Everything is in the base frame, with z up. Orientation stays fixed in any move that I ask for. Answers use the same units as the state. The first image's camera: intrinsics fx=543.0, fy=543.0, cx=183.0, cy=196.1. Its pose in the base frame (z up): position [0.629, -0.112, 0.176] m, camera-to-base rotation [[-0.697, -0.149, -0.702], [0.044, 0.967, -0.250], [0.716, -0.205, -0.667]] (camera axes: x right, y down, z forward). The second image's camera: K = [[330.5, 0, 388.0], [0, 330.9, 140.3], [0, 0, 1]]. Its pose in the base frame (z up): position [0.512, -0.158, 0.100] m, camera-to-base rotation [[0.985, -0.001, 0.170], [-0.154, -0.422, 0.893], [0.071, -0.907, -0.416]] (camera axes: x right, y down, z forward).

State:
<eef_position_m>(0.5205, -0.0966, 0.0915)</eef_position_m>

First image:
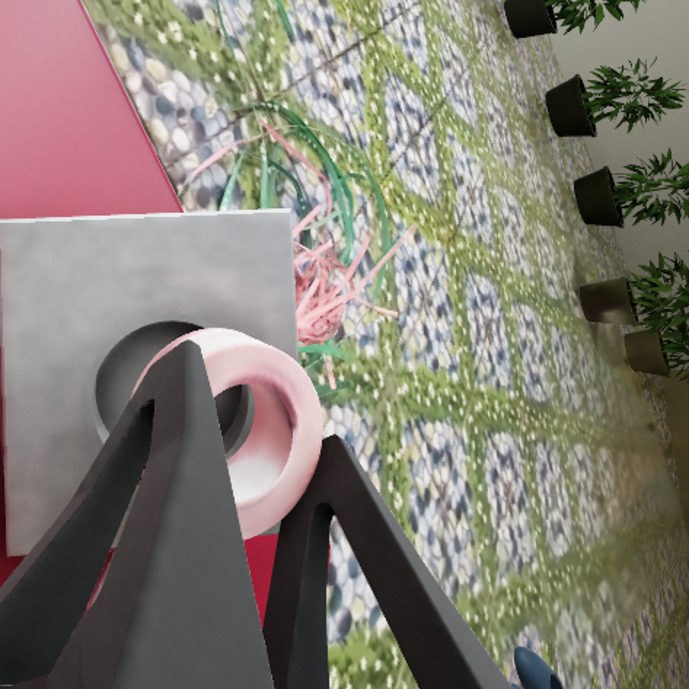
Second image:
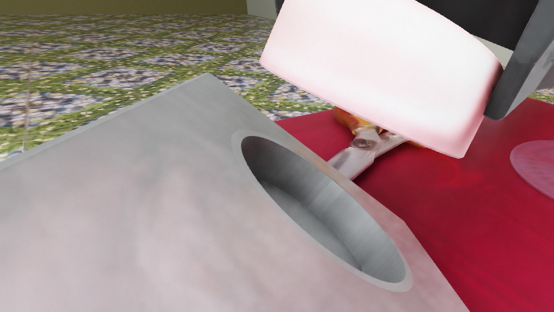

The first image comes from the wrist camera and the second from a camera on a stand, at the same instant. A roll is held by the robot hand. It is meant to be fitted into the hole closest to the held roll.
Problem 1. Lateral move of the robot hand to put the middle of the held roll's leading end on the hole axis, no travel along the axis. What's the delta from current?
(0.0062, 0.0026, -0.0065)
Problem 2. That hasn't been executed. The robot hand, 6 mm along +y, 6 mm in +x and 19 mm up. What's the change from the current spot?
(0.0060, 0.0060, 0.0190)
